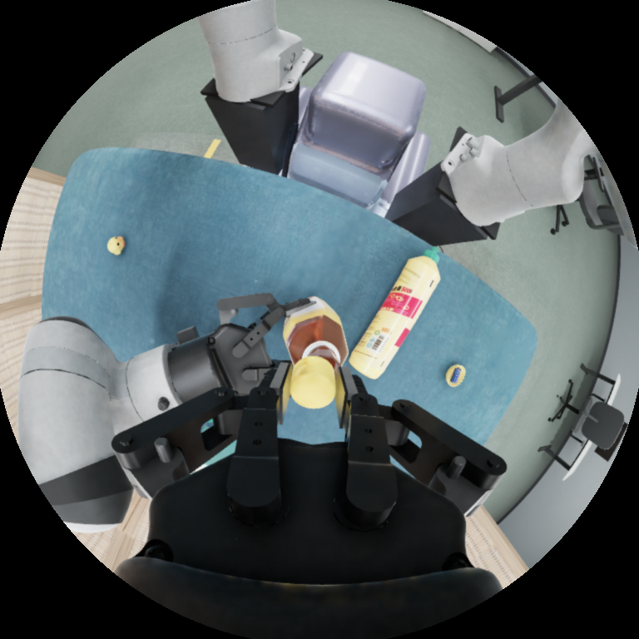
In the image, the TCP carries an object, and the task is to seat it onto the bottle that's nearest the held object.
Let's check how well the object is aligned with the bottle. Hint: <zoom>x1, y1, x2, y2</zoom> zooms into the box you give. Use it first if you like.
<zoom>270, 330, 370, 430</zoom>
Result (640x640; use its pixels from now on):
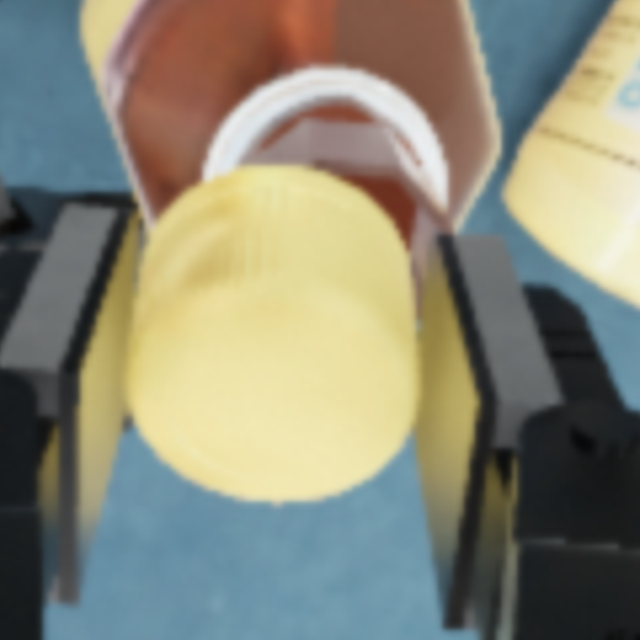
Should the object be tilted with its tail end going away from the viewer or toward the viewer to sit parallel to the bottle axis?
Toward
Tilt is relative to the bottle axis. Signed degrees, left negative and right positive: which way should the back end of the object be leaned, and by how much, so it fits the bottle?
+7°
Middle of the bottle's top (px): [345, 261]
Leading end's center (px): [281, 281]
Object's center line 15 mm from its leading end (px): [278, 371]
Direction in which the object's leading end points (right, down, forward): [0.00, -0.38, 0.92]
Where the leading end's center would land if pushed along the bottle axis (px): [278, 266]
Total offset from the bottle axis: 7 mm
